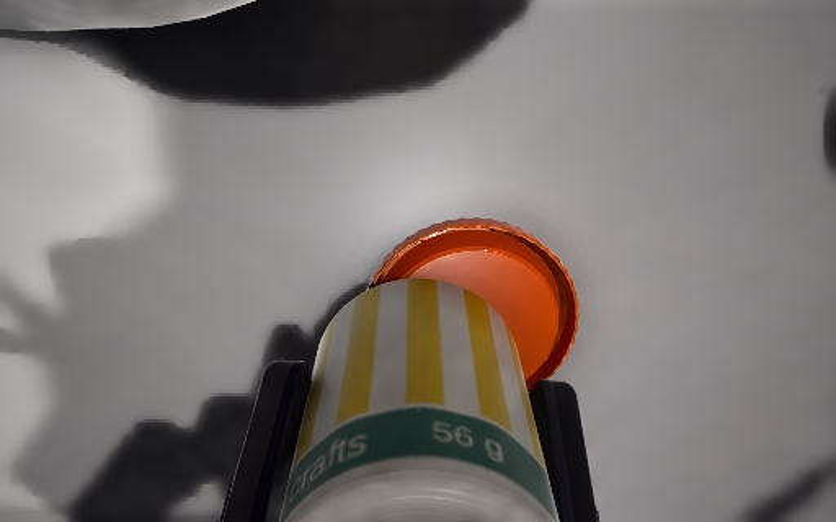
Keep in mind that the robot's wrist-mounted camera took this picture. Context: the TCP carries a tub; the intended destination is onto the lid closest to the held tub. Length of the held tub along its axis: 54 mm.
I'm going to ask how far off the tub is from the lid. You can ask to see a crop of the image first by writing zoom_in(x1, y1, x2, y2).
zoom_in(100, 22, 600, 522)
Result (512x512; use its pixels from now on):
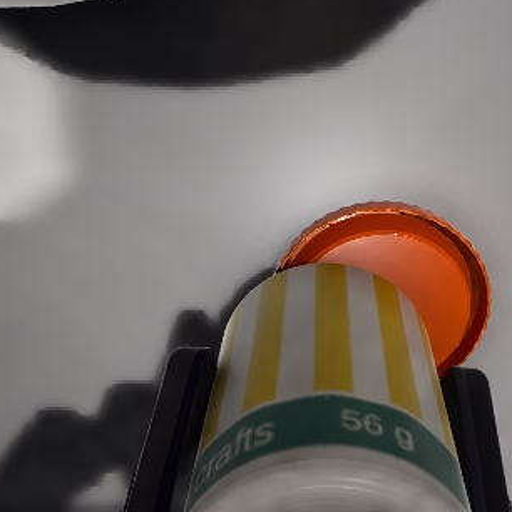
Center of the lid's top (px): [380, 315]
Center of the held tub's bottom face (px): [325, 361]
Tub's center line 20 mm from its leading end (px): [326, 417]
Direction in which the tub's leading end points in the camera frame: [0.00, -0.29, 0.96]
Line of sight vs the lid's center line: 33°
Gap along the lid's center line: 7.2 mm
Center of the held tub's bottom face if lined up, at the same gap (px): [384, 333]
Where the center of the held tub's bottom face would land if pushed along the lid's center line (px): [325, 342]
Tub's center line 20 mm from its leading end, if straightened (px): [327, 427]

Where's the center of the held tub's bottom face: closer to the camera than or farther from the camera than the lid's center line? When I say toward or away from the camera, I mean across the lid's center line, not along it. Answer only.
Farther

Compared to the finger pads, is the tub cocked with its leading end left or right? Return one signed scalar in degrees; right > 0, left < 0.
-1

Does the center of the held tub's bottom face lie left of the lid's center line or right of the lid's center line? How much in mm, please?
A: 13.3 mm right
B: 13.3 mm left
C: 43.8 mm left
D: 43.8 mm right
B

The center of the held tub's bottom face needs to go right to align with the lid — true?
Yes

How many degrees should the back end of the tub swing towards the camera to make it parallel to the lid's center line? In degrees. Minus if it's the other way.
-7

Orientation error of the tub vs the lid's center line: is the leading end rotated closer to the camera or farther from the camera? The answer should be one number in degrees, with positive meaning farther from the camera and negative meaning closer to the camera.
7
